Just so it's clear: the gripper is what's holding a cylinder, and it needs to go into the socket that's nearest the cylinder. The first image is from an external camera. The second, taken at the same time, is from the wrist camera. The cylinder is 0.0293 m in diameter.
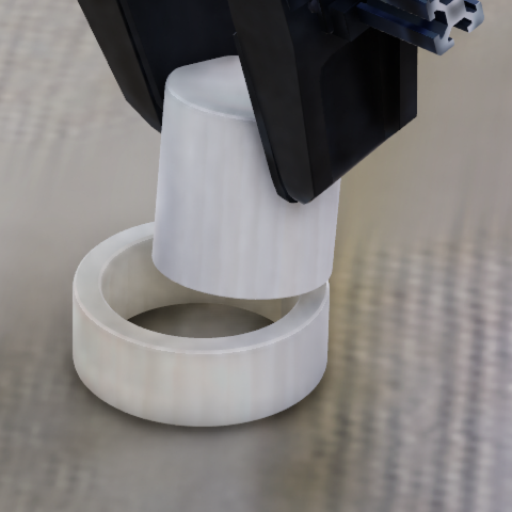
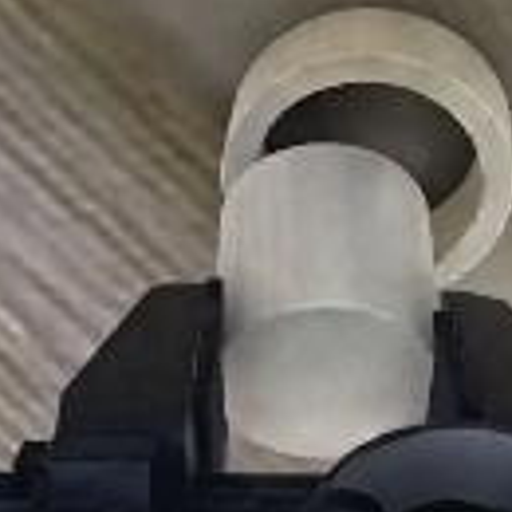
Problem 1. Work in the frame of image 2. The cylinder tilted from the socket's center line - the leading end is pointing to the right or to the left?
left
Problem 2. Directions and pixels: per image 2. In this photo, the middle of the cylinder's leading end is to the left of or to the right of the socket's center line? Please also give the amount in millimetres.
left, 5 mm
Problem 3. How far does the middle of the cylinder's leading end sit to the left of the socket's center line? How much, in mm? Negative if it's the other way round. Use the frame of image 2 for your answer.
5
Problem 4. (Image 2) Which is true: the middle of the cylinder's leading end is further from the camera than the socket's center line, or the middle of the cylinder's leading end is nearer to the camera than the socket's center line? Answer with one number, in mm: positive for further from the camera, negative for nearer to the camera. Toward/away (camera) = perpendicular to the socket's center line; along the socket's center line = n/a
4
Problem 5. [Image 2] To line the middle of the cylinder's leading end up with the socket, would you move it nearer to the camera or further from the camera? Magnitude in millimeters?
nearer, 4 mm
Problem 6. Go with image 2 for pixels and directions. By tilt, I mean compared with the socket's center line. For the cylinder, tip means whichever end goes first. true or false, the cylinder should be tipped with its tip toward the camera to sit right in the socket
false
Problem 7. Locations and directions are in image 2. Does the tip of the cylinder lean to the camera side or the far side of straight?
It leans to the camera side, by 8.6°.
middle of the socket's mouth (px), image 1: (201, 281)
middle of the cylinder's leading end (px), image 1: (241, 263)
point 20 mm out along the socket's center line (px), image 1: (202, 176)
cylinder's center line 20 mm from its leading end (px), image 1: (251, 149)
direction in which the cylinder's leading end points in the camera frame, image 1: [-0.07, 0.92, 0.39]
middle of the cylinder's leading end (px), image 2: (324, 223)
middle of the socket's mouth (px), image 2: (366, 186)
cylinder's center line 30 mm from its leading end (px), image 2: (327, 382)
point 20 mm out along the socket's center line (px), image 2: (361, 266)
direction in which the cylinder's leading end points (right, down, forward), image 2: [0.02, -0.67, 0.74]
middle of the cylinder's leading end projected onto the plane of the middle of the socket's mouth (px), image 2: (326, 206)
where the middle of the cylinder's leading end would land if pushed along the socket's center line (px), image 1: (241, 287)
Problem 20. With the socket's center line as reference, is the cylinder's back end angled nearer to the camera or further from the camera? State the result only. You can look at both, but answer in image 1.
further
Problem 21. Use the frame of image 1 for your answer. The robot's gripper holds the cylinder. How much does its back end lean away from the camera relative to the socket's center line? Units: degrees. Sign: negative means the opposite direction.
9.1
